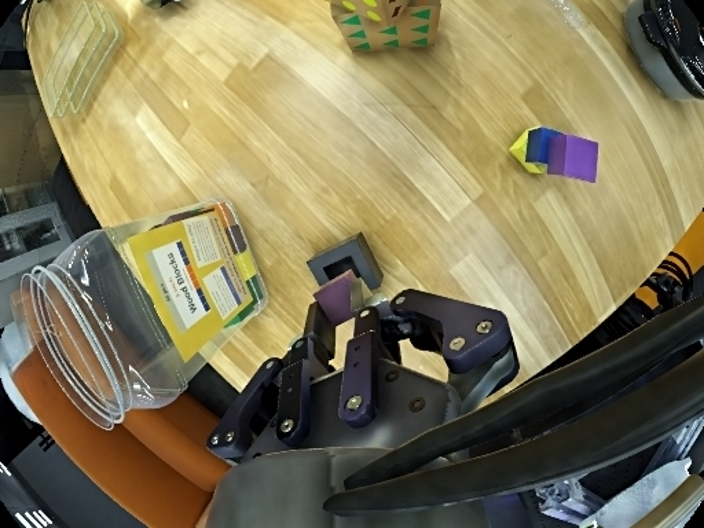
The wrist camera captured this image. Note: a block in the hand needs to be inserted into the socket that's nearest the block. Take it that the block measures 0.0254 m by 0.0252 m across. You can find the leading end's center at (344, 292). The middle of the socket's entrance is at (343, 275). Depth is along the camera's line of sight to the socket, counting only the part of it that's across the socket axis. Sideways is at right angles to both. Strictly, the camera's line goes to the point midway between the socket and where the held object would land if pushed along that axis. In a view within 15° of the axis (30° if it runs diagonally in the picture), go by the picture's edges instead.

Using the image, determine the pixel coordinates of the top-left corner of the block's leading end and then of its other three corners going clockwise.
(320, 286), (351, 268), (369, 299), (338, 316)
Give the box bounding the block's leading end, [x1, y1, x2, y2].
[320, 268, 369, 316]
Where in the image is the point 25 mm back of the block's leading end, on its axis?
(339, 302)
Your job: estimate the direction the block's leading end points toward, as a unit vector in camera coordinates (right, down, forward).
[0.10, -0.14, 0.99]
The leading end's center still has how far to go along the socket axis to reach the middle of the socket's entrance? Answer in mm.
Unclear from this far: probably 30 to 54 mm. A closer look would settle it.
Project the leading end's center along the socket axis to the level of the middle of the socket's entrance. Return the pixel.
(353, 276)
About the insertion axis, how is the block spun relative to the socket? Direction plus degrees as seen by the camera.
CCW 4°
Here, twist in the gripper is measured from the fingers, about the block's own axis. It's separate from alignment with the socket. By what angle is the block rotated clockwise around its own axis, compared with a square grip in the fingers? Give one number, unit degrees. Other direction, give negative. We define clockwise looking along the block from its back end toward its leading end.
0
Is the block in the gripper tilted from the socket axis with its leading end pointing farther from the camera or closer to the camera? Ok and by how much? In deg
farther, 12°
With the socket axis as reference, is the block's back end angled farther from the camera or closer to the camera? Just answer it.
closer
